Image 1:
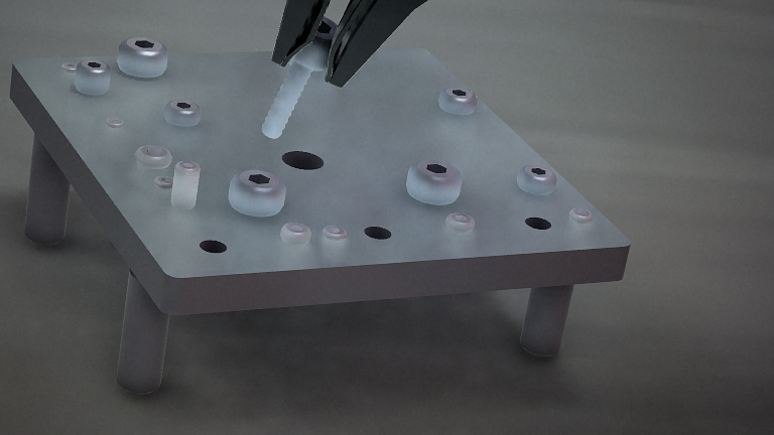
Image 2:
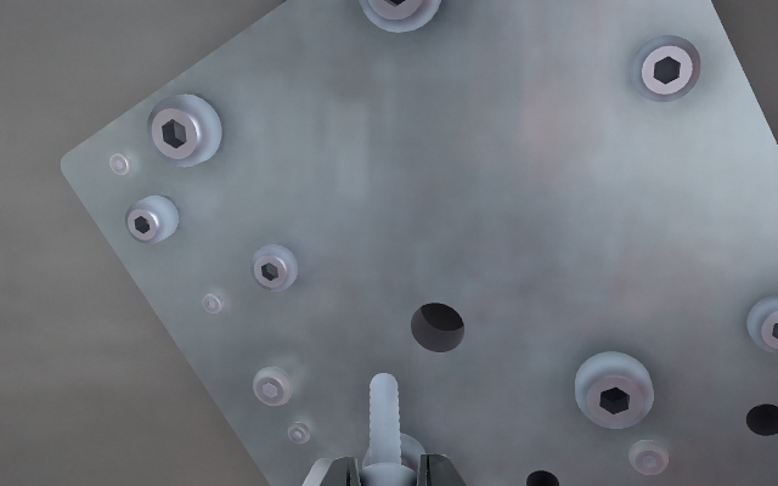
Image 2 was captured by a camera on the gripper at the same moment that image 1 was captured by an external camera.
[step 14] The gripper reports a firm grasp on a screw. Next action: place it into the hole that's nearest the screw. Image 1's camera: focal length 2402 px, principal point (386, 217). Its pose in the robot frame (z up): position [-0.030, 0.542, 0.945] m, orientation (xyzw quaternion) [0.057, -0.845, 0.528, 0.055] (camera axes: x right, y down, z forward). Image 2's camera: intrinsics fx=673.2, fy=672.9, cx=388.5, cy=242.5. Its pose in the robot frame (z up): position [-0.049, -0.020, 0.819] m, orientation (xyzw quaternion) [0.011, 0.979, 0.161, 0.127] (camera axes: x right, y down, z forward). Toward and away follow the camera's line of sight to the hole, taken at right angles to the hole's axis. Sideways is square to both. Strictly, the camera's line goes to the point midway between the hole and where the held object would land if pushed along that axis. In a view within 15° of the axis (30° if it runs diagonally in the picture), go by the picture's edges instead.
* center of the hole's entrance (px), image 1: (302, 160)
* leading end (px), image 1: (270, 132)
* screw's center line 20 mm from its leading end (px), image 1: (302, 66)
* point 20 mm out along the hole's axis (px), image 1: (314, 82)
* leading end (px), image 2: (383, 382)
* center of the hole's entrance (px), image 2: (437, 327)
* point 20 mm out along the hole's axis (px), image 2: (414, 383)
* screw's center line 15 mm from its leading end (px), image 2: (385, 446)
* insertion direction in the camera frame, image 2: [0.25, -0.32, 0.92]
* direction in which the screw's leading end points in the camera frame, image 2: [-0.02, -0.48, 0.88]
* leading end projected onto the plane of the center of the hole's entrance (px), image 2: (395, 358)
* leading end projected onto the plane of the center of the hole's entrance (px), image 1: (265, 167)

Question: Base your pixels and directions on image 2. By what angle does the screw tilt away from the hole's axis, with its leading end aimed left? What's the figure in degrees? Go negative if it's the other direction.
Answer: 18

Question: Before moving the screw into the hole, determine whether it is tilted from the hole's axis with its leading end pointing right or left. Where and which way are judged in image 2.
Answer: left

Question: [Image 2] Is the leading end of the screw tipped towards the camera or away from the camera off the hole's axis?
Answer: towards

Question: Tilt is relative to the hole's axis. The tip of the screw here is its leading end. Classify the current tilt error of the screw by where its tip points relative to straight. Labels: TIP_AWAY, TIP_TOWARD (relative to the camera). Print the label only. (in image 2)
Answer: TIP_TOWARD

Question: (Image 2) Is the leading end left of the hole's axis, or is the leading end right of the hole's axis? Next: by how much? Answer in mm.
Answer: 4.6 mm left

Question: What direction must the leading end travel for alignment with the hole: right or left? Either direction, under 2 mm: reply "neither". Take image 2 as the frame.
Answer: right

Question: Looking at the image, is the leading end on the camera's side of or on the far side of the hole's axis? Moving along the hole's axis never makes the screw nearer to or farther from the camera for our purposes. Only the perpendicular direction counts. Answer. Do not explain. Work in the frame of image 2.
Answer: far side

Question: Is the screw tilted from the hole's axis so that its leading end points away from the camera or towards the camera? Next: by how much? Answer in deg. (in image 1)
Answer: 11° away

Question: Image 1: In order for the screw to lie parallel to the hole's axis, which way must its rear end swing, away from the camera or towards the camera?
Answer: away

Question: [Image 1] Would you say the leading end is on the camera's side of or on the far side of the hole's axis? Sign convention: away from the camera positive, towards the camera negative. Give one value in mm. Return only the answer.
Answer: -6.7

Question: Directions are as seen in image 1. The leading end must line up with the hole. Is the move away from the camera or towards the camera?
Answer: away
